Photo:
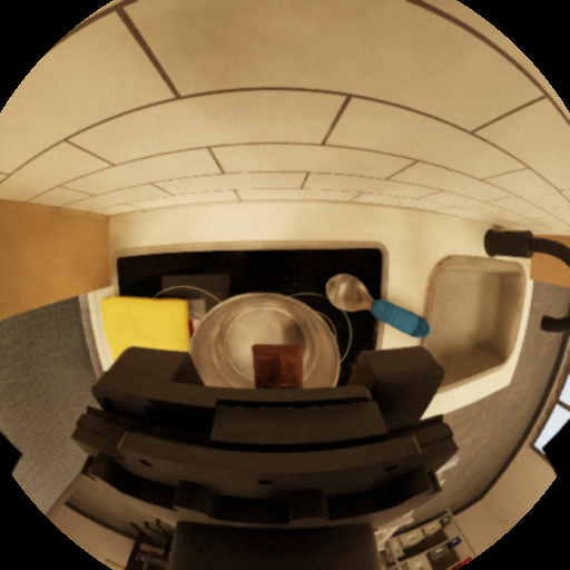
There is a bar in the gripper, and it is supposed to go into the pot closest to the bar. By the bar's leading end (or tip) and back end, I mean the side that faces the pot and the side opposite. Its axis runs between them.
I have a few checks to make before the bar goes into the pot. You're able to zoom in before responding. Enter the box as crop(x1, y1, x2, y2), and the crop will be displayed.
crop(130, 220, 480, 570)
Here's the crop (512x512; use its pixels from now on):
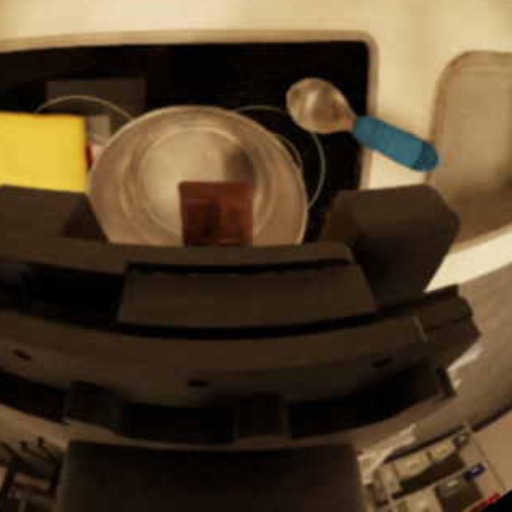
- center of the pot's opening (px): (195, 221)
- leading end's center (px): (217, 248)
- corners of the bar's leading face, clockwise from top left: (177, 180), (253, 181), (252, 303), (187, 300)
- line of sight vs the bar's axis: 31.3 deg
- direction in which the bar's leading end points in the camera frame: [0.07, -0.08, 0.99]
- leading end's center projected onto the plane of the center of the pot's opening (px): (216, 234)
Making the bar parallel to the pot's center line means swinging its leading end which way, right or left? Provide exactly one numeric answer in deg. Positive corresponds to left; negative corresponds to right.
7.4
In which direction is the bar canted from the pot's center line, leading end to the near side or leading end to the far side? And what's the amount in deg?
far side, 3.9 deg
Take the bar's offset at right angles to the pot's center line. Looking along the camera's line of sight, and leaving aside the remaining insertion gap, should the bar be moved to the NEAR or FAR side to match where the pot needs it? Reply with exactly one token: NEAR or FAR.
NEAR
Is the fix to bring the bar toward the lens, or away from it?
Toward the lens, 8 mm.
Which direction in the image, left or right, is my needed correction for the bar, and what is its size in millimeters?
Left, 11 mm
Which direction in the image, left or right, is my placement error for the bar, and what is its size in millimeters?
Right, 11 mm
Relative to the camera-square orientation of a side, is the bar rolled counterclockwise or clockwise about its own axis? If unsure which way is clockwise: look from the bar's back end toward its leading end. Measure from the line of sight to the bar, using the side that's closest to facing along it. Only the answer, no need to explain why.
counterclockwise
